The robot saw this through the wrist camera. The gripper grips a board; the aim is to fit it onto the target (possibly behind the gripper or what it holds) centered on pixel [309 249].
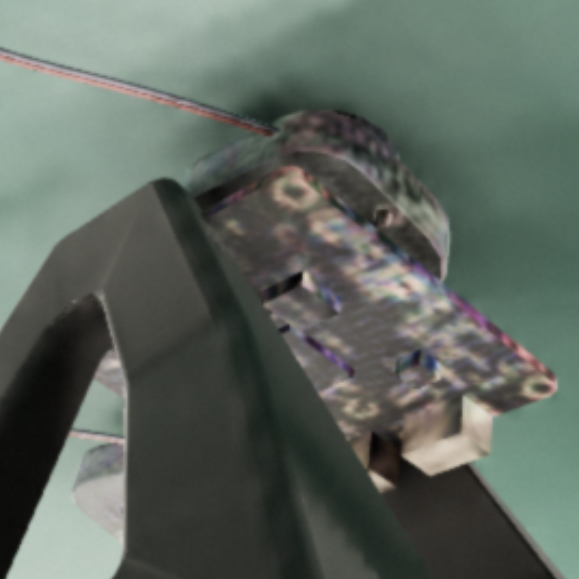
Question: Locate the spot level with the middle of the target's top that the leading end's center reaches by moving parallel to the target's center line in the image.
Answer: [307, 251]
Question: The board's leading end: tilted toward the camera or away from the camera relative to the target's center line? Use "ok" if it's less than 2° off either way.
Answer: ok
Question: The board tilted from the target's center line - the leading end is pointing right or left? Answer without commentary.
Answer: left
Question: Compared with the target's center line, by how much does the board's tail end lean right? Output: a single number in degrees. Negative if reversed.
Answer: 2
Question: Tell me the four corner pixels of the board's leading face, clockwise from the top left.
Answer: [16, 312], [293, 154], [563, 374], [284, 482]
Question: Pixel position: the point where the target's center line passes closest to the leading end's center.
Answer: [289, 341]
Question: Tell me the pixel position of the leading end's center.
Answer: [288, 343]
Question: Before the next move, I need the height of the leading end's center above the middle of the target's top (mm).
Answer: 12.1 mm
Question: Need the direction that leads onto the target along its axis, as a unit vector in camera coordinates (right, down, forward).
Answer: [0.13, -0.74, 0.66]
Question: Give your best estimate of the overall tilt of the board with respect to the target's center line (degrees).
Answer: 3°
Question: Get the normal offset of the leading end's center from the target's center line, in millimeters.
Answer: 0.4 mm
